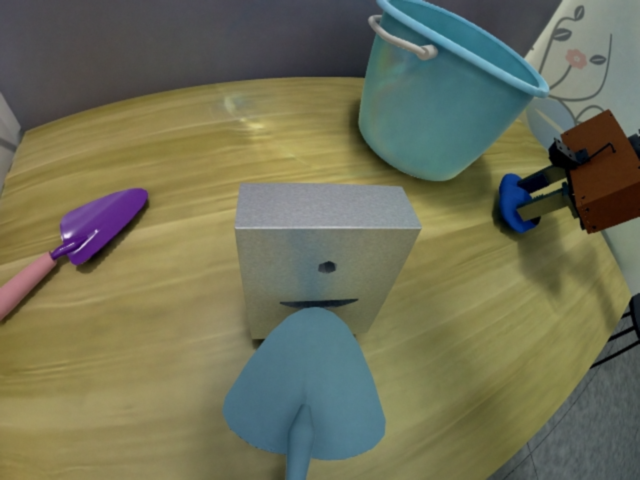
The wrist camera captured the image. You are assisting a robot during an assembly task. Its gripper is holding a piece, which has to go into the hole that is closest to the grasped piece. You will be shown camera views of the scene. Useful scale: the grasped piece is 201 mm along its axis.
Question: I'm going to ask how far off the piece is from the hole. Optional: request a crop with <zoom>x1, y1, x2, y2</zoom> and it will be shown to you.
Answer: <zoom>230, 250, 460, 480</zoom>
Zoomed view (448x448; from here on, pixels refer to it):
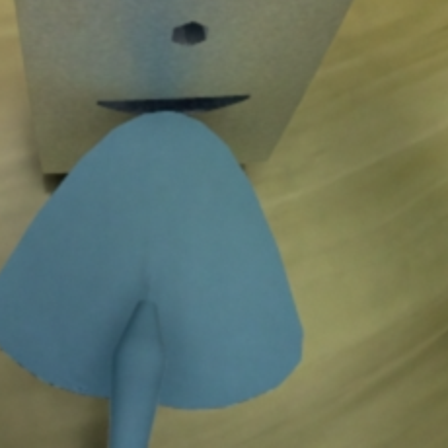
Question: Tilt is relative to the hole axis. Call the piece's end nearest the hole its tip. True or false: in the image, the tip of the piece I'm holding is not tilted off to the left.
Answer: True
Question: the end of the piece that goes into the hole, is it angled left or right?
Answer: right
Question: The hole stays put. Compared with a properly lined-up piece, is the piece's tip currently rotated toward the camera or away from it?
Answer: The tip is rotated 13.2° away from the camera.
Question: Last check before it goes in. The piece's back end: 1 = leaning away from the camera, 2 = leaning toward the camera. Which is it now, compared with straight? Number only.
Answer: 2
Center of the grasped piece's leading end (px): (173, 113)
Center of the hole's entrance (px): (173, 107)
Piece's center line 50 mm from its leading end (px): (154, 255)
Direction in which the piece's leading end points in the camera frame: [0.09, -0.57, 0.82]
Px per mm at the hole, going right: 3.2
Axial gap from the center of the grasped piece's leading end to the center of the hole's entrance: 2.0 mm
